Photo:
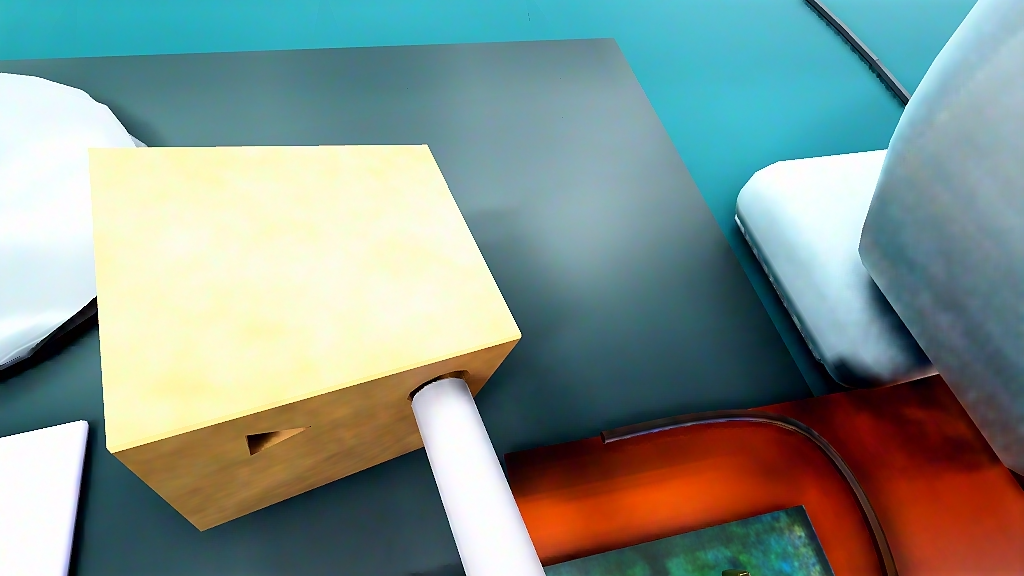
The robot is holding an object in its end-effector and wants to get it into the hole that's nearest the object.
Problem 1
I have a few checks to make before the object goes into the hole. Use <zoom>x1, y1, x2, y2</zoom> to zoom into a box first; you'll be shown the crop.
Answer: <zoom>300, 256, 620, 576</zoom>
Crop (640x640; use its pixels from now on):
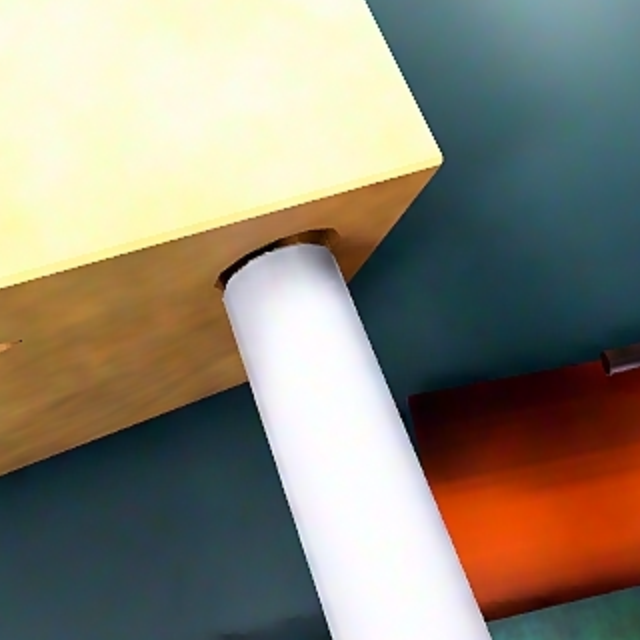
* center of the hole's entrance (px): (278, 260)

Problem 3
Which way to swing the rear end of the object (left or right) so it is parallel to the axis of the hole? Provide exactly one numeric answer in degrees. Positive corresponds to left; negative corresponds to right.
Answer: -1
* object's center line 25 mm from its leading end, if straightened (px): (395, 574)
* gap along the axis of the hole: 1.0 mm
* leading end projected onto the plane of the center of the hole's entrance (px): (273, 261)
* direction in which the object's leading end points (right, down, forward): [-0.40, -0.74, 0.54]
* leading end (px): (277, 271)

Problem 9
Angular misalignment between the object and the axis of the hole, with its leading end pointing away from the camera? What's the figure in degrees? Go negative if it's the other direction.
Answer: 9

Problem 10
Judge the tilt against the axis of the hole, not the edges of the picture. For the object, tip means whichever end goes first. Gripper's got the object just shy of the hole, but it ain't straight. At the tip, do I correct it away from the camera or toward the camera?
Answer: Toward
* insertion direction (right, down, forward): [-0.42, -0.82, 0.40]
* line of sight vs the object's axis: 65°
